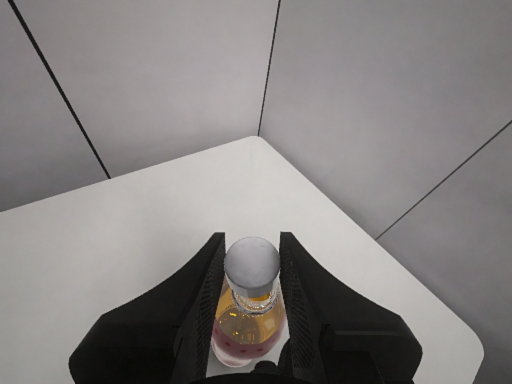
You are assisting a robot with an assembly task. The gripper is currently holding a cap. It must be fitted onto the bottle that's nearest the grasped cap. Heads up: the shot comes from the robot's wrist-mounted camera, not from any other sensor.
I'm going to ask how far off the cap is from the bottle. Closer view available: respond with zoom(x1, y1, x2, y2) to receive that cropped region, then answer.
zoom(190, 230, 300, 340)
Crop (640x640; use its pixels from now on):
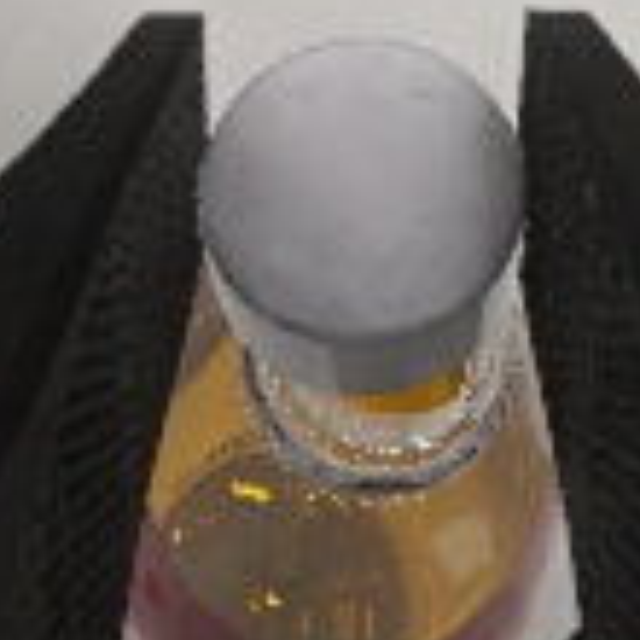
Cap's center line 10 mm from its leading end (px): (362, 185)
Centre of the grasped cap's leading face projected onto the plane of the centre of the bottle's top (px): (359, 258)
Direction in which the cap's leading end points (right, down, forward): [0.01, 0.73, 0.69]
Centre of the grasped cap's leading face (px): (365, 236)
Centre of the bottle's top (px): (397, 290)
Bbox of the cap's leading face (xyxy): [211, 101, 520, 398]
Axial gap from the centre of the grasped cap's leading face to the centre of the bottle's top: 5.7 mm
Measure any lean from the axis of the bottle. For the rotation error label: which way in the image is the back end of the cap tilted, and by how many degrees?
Left, 9.4°
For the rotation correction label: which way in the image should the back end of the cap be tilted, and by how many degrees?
Right, 9.4°
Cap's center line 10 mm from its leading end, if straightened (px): (378, 195)
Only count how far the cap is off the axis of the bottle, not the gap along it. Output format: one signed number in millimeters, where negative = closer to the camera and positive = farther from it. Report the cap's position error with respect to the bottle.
1.6
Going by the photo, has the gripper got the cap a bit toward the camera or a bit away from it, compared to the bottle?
A bit away from the camera, 1.6 mm.
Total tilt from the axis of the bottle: 9.8 deg
